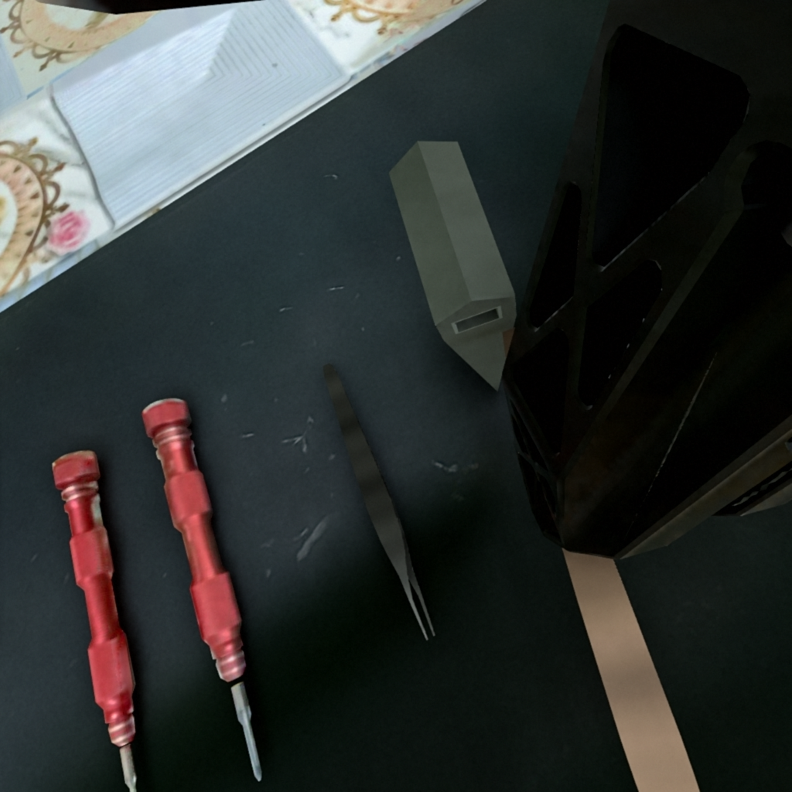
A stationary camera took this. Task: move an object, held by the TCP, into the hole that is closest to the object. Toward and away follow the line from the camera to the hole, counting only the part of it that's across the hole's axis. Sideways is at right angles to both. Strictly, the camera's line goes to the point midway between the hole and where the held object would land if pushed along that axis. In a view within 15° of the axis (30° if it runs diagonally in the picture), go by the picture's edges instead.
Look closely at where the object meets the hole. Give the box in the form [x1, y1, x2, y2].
[450, 240, 600, 390]
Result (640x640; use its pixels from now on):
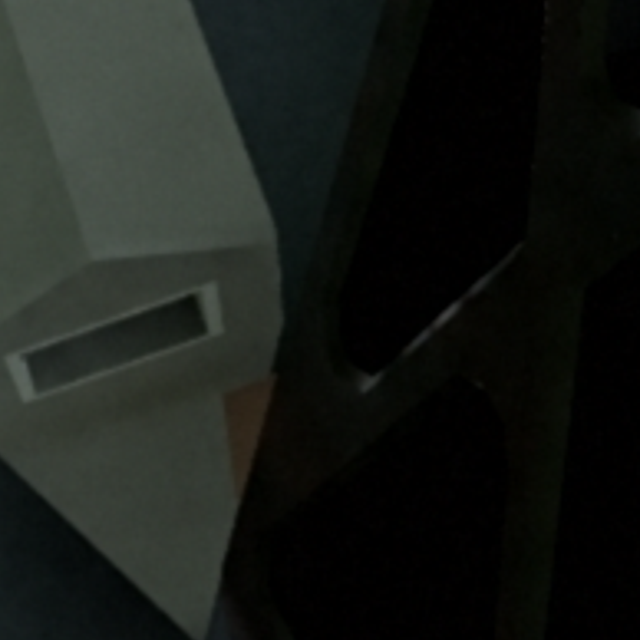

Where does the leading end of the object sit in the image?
x=255, y=390

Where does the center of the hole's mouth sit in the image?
x=115, y=344

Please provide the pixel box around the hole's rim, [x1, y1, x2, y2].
[19, 289, 209, 395]

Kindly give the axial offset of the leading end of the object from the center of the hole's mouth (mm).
1.7 mm

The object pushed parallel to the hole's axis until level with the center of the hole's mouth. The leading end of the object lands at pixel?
x=245, y=362

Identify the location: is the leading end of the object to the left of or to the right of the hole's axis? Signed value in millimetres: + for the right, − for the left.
5.8

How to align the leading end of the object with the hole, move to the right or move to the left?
Left

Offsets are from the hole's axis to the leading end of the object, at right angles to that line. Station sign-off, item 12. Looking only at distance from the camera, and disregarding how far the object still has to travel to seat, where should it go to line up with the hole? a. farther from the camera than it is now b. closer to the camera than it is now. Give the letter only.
b

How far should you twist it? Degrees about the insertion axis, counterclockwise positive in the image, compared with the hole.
-7
